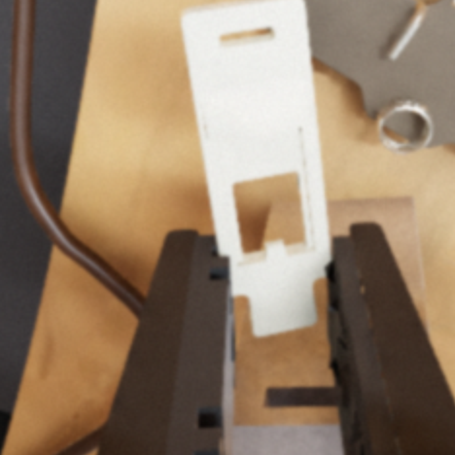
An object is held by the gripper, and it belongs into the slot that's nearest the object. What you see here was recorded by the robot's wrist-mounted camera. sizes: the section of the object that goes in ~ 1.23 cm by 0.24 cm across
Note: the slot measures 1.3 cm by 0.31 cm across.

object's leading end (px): [284, 325]
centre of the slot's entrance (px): [317, 396]
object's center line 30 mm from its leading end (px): [253, 88]
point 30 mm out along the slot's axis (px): [289, 179]
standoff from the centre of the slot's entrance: 0.0113 m
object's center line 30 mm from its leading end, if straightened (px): [251, 86]
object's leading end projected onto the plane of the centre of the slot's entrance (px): [295, 401]
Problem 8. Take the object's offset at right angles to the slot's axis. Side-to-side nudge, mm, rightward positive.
2.7 mm
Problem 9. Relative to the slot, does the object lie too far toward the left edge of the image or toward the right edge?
It lies too far toward the left edge.
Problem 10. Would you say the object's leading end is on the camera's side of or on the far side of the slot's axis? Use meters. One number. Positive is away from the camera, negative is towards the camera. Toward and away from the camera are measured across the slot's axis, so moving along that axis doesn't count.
-0.0002
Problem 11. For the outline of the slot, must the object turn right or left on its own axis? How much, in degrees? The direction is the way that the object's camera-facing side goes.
left, 16.0°
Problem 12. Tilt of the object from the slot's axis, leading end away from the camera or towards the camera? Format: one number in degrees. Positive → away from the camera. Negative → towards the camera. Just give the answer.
0.8
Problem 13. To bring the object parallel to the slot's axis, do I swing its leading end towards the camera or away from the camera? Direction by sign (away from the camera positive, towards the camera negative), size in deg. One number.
-0.8
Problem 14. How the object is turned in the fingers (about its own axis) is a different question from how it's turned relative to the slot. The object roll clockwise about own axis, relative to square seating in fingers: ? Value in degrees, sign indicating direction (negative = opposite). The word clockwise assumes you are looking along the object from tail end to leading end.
-7.3
